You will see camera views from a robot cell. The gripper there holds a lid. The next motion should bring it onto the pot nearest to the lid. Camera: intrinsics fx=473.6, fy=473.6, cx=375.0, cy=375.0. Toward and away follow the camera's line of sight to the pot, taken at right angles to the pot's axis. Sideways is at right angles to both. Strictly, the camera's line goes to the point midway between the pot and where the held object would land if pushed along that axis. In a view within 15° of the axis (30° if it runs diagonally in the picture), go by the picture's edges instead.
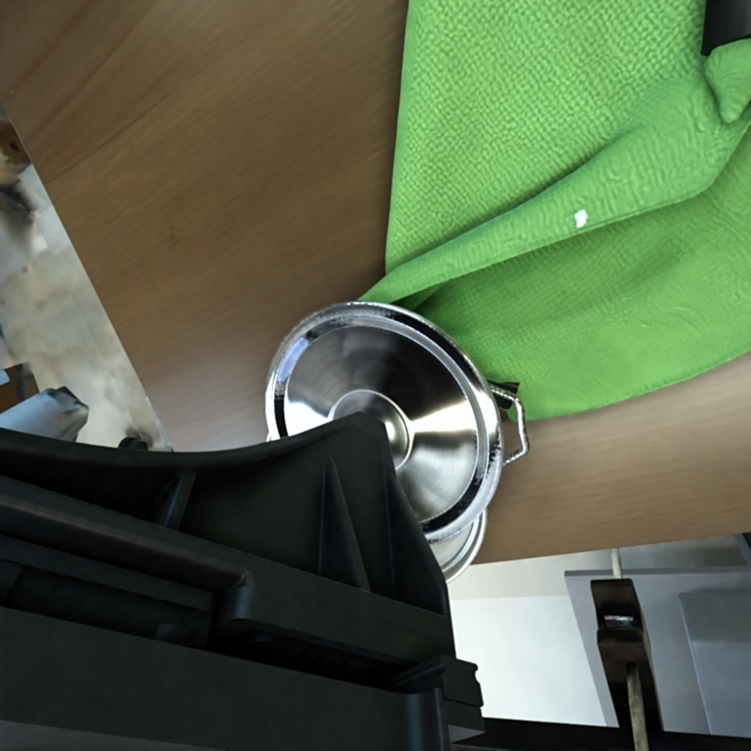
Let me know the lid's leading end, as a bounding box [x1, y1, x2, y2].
[268, 300, 504, 543]
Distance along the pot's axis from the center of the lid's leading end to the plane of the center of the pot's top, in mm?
5 mm
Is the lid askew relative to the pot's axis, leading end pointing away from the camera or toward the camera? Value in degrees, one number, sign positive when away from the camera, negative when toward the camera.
-3
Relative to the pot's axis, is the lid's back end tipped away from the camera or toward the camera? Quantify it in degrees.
Away, 3°
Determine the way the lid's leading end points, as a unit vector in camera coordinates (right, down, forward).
[0.44, -0.30, 0.85]
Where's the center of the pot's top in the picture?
(365,492)
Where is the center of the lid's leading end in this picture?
(372,429)
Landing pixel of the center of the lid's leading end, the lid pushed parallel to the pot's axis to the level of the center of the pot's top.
(377,425)
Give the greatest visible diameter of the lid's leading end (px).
263 px
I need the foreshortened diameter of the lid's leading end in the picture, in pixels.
214 px
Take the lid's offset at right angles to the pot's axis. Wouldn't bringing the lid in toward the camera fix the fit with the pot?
No
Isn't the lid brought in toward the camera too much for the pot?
Yes
